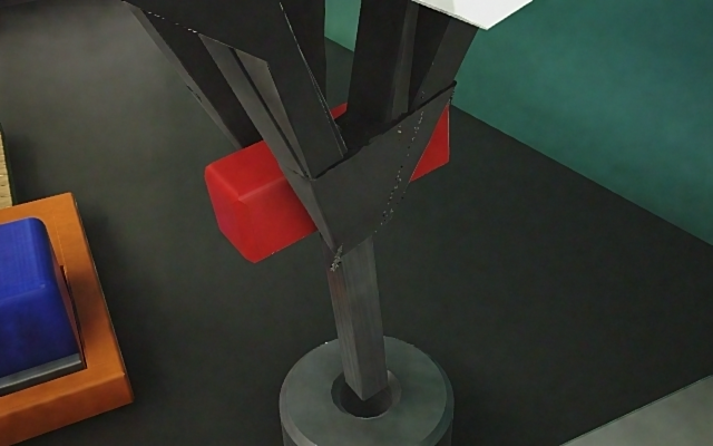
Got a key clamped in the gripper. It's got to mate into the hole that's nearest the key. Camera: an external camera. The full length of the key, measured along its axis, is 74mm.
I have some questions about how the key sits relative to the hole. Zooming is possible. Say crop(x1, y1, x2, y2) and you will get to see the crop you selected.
crop(280, 256, 470, 446)
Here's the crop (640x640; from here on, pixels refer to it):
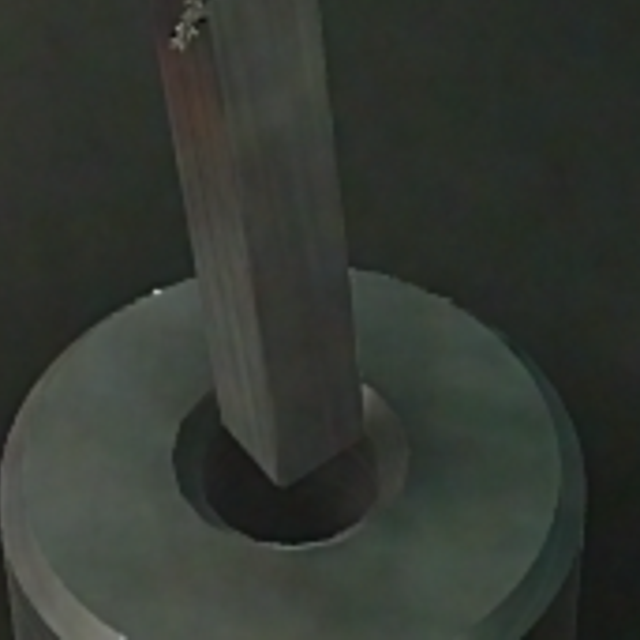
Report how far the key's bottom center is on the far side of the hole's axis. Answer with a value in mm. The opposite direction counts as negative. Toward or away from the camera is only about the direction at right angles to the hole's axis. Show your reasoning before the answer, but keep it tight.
Bottom at (295, 430), hole at (290, 454)
Gap along the axis ≈ 5.2 mm
Pushed straight in, it lands at (296, 479)
Its miss has a component of 25.1 px towards the camera
Scale that way ≈ 10.49 px/mm
Offset = 25.1 / 10.49 = 2.4 mm
So: -2.4
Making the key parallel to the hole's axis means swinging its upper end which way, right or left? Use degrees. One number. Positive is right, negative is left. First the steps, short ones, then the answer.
Bottom at (295, 430)
30 mm back along its center line: (253, 143)
If it were straight, that would be at (288, 114)
The difference has a component of 35.5 px left
At about 15.38 px/mm, that's 35.5 / 15.38 = 2.3 mm
Its upper end leans asin(2.3 / 30) = 4° that way, so its bottom points right
So: +4
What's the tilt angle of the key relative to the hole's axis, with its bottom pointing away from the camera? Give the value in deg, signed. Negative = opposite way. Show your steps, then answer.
Bottom at (295, 430)
30 mm back along its center line: (253, 143)
If it were straight, that would be at (288, 114)
The difference has a component of 25.9 px towards the camera
At about 10.23 px/mm, that's 25.9 / 10.23 = 2.5 mm
Its upper end leans asin(2.5 / 30) = 5° that way, so its bottom points away from the camera
So: +5
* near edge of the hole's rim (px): (292, 543)
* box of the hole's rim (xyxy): [180, 371, 401, 543]
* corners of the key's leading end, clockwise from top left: (218, 423), (307, 368), (372, 437), (282, 495)
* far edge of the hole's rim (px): (289, 371)
